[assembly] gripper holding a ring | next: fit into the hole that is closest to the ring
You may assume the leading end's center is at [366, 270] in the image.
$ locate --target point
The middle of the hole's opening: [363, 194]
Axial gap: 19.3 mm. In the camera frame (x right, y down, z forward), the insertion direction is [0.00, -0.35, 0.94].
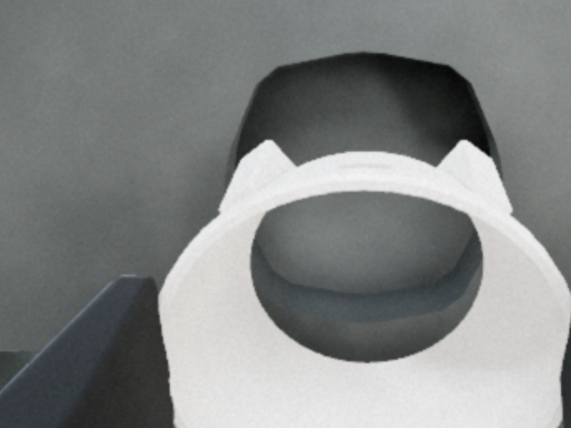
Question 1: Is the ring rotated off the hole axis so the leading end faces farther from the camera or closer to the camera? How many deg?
11 degrees closer
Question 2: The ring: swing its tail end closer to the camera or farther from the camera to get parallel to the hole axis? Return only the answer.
Closer
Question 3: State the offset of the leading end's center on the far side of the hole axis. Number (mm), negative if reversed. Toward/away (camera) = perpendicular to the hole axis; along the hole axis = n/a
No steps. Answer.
+3.1
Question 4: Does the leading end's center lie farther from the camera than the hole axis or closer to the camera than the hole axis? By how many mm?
3.1 mm farther
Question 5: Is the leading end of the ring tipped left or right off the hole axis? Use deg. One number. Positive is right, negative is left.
+2
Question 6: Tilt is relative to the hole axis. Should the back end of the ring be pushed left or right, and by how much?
Right, 2°
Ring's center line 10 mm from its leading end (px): [365, 323]
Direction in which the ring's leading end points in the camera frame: [0.02, -0.52, 0.85]
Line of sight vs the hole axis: 15 degrees
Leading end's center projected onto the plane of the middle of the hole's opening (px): [364, 218]
